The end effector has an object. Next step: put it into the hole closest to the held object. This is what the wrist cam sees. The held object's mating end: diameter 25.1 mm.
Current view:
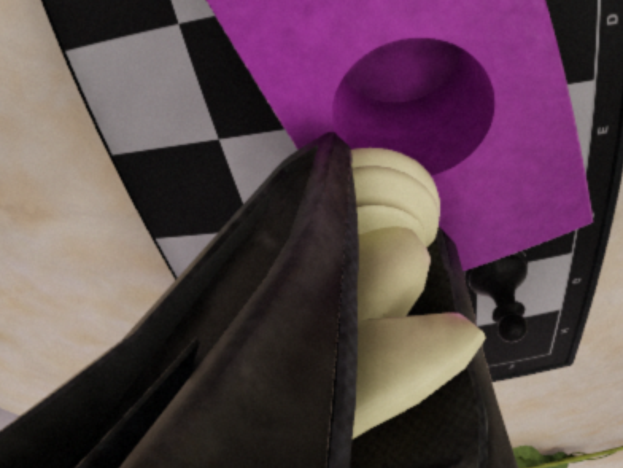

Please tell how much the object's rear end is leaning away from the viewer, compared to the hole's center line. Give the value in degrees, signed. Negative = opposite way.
-1.7
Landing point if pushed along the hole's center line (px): (365, 196)
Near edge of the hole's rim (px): (406, 38)
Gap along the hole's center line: 2.6 mm

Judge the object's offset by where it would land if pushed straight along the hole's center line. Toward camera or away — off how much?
15.6 mm away from the camera.

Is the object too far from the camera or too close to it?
Too far from the camera, by 15.6 mm.
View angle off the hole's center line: 33.0°
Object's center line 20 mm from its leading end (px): (374, 294)
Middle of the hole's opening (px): (414, 114)
